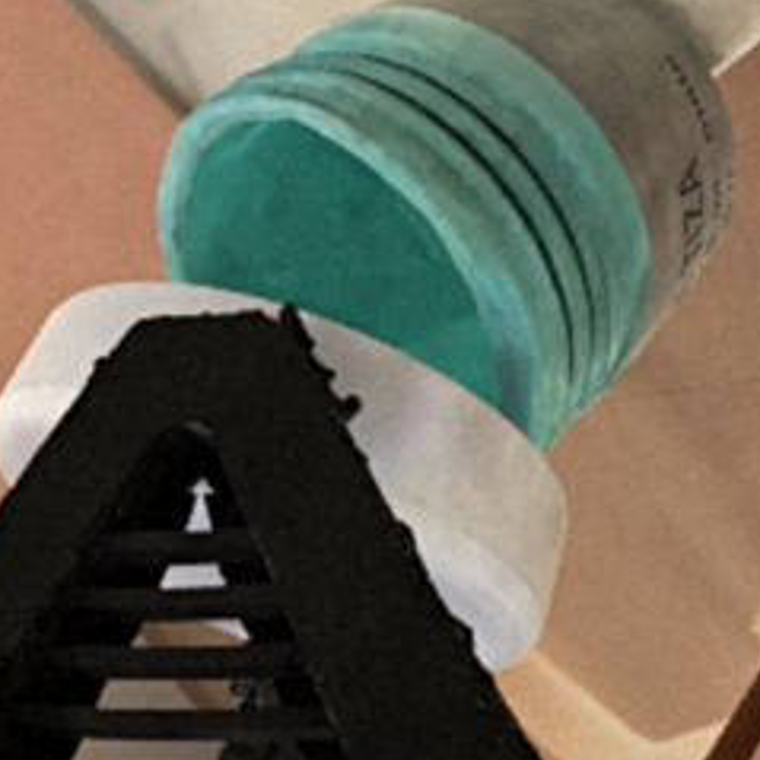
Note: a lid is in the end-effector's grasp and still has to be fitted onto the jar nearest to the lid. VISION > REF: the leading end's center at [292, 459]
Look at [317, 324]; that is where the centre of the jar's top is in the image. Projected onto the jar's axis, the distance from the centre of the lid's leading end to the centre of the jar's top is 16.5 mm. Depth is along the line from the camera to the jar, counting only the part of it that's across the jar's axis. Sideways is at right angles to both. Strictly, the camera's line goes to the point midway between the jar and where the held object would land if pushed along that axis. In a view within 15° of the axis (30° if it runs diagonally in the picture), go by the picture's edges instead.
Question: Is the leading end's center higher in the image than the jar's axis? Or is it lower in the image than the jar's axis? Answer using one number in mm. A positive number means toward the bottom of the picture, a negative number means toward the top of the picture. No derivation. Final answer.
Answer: 11.7
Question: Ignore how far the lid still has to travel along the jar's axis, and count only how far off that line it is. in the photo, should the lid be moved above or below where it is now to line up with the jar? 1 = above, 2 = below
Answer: 1
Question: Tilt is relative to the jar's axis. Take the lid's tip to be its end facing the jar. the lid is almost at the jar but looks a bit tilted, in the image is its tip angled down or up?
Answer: its tip is angled up.
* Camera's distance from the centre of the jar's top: 13.0 cm
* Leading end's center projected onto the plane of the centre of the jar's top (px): [375, 389]
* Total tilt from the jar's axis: 25 degrees
